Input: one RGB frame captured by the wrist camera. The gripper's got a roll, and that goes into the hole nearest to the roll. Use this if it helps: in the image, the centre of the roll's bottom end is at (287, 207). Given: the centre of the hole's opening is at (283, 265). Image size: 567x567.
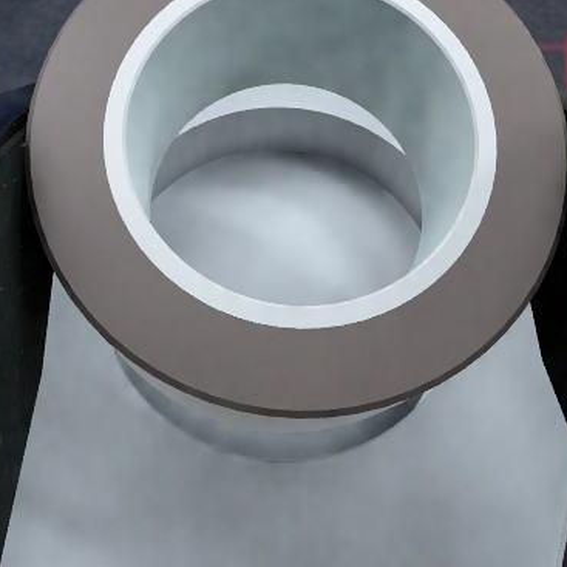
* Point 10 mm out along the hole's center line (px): (287, 240)

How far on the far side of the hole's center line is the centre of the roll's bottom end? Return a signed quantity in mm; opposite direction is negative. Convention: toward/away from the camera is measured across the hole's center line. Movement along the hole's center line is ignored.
-4.0

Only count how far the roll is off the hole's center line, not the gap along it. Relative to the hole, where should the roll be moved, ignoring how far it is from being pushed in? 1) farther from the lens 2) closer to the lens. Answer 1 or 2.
1
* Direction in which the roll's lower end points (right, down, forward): [-0.05, 0.37, 0.93]

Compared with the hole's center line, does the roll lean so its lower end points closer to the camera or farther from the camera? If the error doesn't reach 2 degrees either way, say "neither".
Farther
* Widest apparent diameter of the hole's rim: 369 px
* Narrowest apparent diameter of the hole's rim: 350 px
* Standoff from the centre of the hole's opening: 29.9 mm
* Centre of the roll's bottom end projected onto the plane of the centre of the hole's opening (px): (275, 291)
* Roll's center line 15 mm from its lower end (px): (295, 165)
